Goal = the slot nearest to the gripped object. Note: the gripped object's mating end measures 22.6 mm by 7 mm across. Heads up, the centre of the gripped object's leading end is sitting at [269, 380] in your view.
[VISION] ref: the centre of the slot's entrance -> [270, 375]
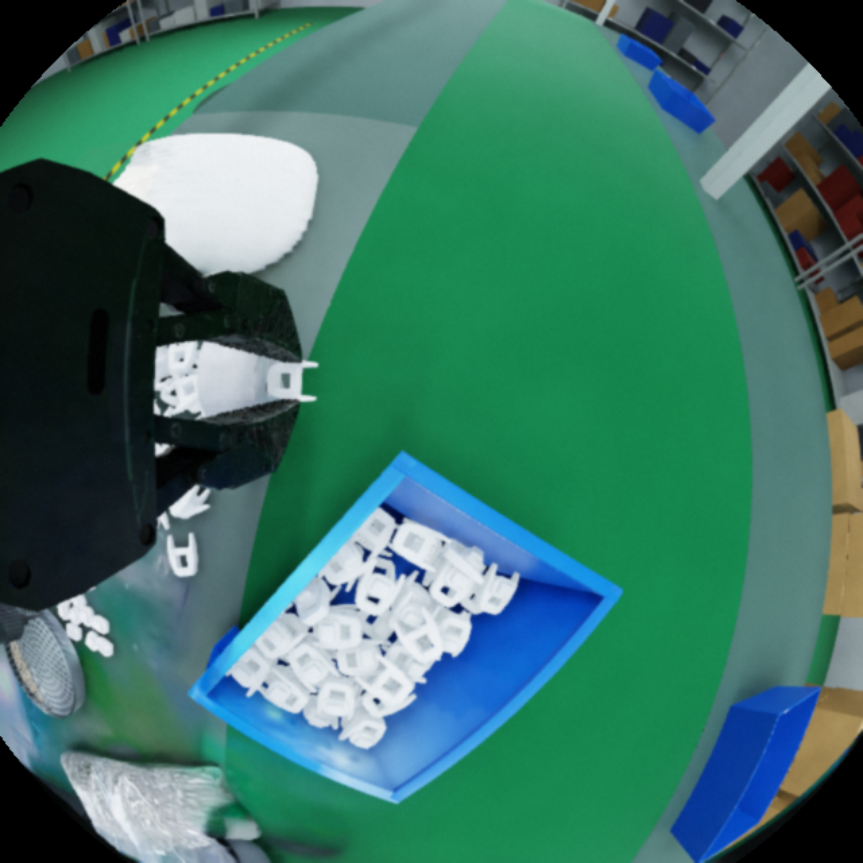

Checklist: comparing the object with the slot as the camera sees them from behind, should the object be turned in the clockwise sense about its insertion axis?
Yes

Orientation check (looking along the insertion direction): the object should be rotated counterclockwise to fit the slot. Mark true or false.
False

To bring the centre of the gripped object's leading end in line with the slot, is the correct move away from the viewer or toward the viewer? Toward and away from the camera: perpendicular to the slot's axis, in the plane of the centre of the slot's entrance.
away

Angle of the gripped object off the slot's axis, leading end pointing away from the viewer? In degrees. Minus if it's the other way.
16.1

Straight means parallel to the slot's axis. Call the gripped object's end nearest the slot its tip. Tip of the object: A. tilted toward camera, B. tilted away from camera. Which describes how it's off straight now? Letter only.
B
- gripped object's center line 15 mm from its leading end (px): [291, 381]
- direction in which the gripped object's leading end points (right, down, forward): [-0.99, -0.07, 0.12]
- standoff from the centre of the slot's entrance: 3.6 mm
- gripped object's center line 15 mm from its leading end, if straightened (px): [294, 381]
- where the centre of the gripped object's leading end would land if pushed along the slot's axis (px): [264, 380]
